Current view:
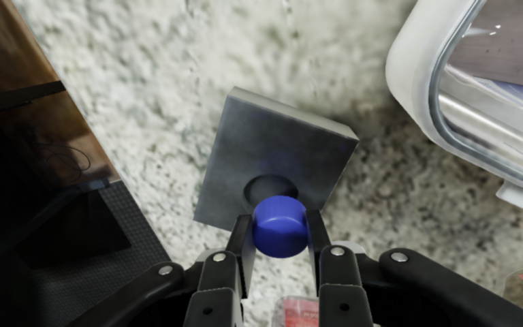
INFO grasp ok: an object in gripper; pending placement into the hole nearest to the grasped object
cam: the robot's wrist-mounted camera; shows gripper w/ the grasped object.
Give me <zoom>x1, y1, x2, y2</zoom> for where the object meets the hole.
<zoom>200, 110, 360, 270</zoom>
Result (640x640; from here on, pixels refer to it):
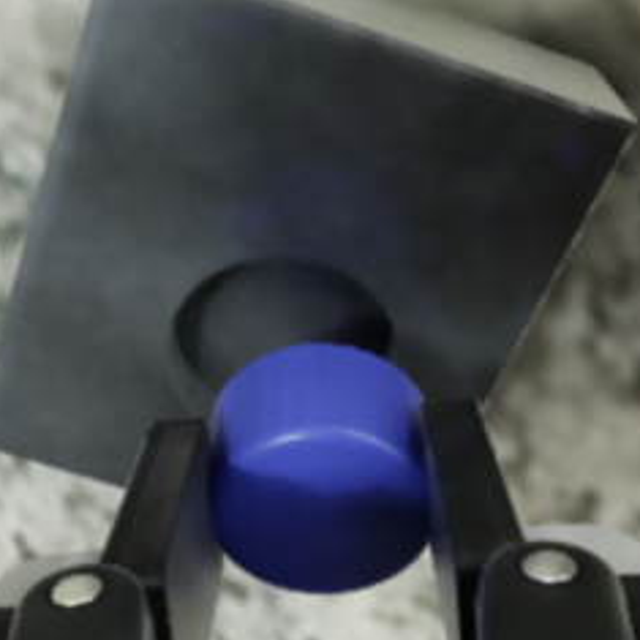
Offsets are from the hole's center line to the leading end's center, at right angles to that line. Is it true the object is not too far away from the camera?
No
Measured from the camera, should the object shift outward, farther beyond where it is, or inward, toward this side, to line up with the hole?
Inward
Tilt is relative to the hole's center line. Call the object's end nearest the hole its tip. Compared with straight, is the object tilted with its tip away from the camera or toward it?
It's tilted with its tip toward the camera.
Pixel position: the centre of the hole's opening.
x=281, y=359
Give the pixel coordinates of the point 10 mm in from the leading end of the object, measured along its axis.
x=321, y=482
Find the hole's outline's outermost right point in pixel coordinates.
x=397, y=361
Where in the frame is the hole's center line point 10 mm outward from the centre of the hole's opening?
x=279, y=397
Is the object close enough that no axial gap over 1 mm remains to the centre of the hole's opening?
no
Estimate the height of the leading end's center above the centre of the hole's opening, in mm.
15
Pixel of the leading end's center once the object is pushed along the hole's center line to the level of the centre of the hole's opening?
x=319, y=370
